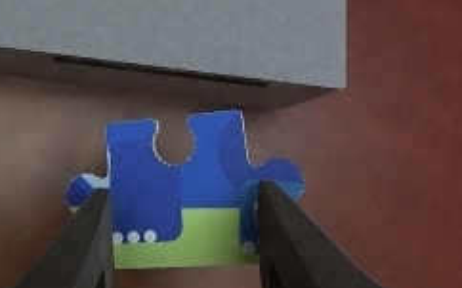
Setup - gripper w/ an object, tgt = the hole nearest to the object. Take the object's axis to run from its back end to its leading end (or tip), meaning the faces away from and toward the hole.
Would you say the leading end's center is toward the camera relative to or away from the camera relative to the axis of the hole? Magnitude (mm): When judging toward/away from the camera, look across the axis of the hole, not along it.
Hard to tell from this view: somewhere between 20.0 mm toward and 10.0 mm toward. A closer look or another angle would help.
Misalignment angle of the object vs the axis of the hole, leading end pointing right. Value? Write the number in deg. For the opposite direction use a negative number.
-10
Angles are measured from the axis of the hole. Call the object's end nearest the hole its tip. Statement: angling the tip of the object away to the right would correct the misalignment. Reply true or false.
true
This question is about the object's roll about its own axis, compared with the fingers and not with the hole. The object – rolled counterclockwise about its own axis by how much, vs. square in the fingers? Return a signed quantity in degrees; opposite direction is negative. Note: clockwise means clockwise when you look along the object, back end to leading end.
12
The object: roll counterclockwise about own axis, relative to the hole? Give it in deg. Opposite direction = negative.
21
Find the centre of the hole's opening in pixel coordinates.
(161, 72)
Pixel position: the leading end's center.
(172, 117)
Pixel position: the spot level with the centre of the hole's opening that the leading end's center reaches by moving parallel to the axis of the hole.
(176, 61)
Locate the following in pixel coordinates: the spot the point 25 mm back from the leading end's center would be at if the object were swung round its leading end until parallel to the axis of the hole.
(161, 241)
